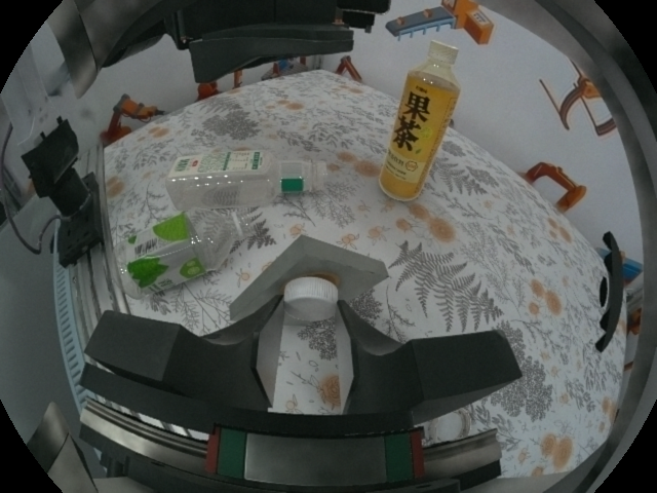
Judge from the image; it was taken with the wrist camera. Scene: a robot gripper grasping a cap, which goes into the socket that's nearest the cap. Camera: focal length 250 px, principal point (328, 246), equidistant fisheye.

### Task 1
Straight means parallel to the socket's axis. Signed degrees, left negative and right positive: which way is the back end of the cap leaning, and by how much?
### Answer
-12.6°

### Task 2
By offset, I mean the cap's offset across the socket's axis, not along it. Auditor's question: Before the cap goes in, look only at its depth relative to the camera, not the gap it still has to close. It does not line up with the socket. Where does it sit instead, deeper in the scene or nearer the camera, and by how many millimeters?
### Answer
Nearer the camera, 3.2 mm

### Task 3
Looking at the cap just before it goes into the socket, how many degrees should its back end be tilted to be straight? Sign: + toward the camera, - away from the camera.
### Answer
-8.4°
